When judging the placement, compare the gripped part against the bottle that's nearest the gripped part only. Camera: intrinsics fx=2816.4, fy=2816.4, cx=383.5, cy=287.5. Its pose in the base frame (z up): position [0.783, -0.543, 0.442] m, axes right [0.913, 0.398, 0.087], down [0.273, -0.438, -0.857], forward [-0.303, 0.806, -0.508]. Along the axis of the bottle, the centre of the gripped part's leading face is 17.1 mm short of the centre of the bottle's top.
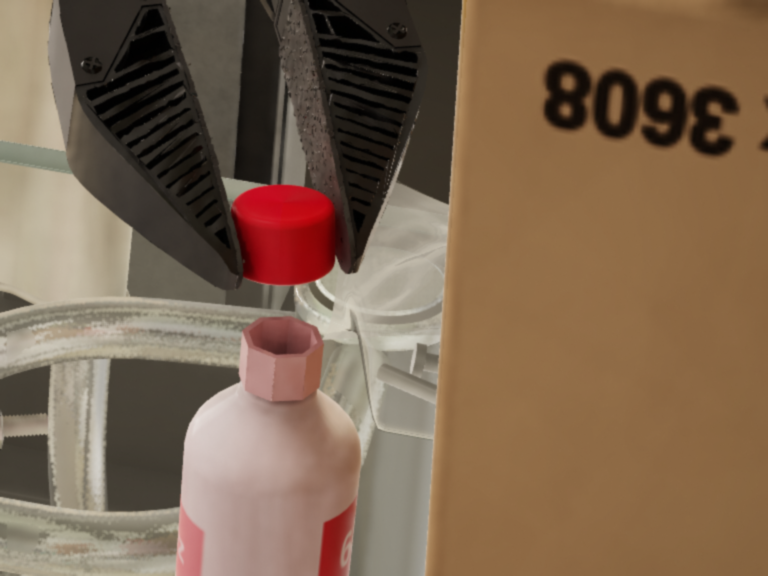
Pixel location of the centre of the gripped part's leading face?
(282, 265)
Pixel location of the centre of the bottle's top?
(283, 336)
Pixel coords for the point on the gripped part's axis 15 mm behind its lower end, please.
(283, 204)
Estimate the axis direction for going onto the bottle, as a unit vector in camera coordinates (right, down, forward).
[-0.09, 0.86, 0.51]
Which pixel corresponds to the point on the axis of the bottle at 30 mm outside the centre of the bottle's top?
(292, 222)
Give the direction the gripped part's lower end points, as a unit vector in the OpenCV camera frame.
[-0.03, 0.90, 0.43]
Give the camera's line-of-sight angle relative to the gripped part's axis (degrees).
65.1°
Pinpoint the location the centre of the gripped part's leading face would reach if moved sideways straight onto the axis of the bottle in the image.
(288, 272)
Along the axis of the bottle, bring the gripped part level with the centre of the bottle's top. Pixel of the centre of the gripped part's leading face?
(276, 329)
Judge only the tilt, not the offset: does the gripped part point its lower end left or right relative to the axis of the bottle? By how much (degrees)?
right, 3.1°
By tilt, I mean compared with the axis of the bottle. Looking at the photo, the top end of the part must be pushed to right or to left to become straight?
right
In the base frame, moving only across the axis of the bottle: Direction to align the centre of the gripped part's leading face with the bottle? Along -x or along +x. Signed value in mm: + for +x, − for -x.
3
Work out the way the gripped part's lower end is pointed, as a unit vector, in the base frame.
[0.09, -0.06, -0.99]
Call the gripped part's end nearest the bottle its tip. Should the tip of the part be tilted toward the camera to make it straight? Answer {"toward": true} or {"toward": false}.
{"toward": false}
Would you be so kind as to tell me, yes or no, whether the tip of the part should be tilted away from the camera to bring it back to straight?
Yes
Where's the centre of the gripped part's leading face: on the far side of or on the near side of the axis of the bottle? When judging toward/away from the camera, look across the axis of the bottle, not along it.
far side
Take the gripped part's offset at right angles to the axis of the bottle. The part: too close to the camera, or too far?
Too far
